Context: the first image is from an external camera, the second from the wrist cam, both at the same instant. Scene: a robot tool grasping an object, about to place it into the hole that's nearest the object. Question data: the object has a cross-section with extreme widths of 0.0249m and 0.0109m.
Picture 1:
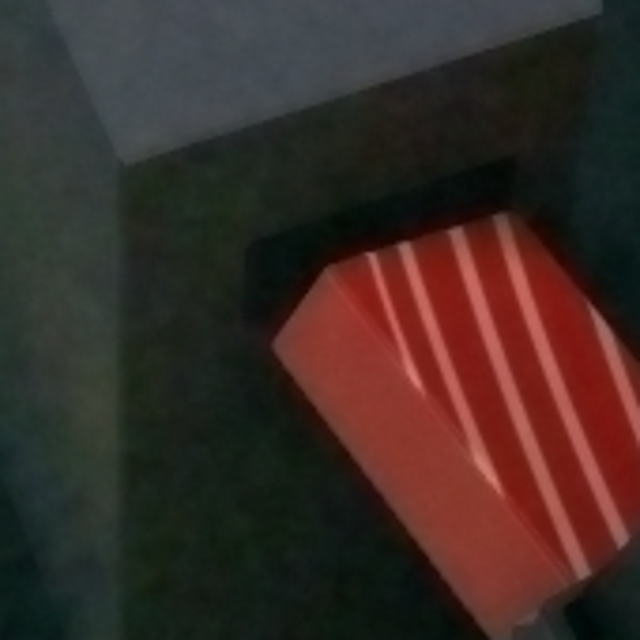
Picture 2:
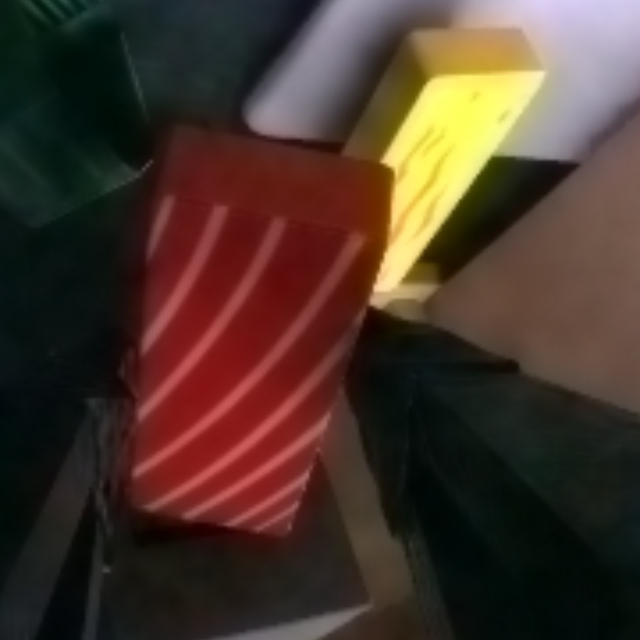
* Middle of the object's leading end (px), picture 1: (392, 273)
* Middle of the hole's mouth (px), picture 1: (380, 237)
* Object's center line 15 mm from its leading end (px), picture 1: (495, 405)
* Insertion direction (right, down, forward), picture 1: [-0.45, -0.64, 0.62]
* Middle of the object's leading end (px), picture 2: (213, 493)
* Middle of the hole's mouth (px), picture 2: (202, 502)
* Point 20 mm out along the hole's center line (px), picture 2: (246, 454)
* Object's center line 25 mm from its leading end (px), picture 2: (229, 417)
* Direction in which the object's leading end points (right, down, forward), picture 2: [-0.07, 0.69, 0.72]
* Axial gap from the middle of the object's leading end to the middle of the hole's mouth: 3.8 mm
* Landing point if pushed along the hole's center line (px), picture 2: (205, 502)
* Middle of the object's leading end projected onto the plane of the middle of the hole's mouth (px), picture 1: (375, 239)
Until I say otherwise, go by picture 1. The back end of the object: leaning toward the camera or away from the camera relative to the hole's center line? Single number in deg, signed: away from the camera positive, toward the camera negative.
10
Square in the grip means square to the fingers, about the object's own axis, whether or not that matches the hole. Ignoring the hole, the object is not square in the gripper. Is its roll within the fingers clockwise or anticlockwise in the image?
Clockwise
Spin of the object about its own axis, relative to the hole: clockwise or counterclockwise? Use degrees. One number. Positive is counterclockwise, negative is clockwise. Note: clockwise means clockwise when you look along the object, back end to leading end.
-27
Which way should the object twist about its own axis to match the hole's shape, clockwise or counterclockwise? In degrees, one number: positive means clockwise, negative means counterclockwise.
-27
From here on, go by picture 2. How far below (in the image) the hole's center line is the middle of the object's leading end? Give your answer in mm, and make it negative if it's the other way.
-0.1
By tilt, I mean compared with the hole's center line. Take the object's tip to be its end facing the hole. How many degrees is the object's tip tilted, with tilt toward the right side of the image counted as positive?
14°
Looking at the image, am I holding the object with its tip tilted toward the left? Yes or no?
No
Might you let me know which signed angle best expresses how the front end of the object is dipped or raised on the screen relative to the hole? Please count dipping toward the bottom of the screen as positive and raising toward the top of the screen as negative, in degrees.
+3°
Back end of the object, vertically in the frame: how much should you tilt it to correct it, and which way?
3°, down
